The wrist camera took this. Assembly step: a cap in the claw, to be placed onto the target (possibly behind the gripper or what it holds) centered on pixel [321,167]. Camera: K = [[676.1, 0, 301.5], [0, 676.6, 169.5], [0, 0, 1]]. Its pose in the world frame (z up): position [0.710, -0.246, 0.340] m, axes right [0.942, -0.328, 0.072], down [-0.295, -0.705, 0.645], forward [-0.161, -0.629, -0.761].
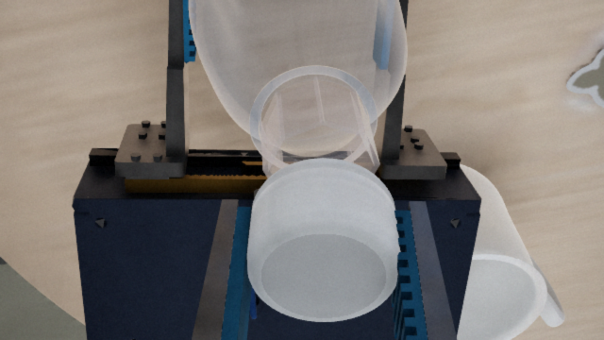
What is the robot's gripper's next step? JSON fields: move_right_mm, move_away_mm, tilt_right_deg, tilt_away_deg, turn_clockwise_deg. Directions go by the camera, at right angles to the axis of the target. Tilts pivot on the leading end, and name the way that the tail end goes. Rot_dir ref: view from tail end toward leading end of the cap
{"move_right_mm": 0.9, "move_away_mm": -5.8, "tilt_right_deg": 5, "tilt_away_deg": 2, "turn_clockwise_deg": 0}

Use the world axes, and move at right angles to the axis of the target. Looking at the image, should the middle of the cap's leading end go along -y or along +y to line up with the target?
+y

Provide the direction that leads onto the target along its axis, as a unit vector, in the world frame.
[0.00, 0.00, -1.00]

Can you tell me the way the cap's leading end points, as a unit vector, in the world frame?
[0.08, -0.05, -1.00]

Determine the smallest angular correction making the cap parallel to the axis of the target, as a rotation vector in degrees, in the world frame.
[3, 5, 0]
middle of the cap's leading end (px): (323, 207)
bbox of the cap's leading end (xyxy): [255, 153, 391, 254]
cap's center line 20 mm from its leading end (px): (323, 272)
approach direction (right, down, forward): [-0.07, -0.64, 0.76]
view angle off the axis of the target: 40°
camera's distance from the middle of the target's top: 15.9 cm
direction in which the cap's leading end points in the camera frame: [0.02, -0.63, 0.77]
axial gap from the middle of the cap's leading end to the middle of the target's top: 7 mm
